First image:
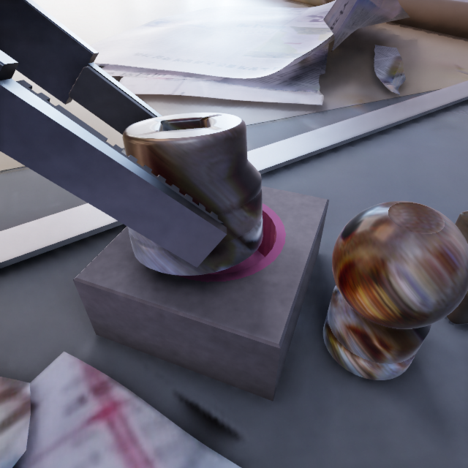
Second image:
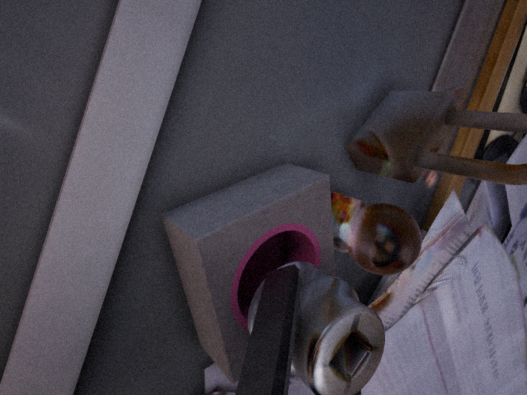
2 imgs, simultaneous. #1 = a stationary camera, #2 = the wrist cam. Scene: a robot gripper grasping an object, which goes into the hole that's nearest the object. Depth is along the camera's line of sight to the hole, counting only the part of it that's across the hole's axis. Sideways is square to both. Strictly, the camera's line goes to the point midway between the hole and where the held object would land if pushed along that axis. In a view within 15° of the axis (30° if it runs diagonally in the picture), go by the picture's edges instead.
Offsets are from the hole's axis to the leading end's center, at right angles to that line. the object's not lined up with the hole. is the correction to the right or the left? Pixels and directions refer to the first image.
to the right
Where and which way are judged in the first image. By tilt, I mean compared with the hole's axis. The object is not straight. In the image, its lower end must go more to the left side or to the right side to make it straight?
left
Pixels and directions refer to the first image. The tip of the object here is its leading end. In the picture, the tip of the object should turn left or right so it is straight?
left
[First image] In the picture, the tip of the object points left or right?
right
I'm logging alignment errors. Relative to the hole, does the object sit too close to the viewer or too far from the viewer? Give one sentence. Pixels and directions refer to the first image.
It sits too close to the viewer.
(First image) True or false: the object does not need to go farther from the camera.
False
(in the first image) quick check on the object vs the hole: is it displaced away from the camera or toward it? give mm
toward the camera, 11 mm
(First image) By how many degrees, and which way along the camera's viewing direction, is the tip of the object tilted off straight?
11° toward the camera
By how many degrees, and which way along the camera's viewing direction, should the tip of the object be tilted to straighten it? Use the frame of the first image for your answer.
11° away from the camera
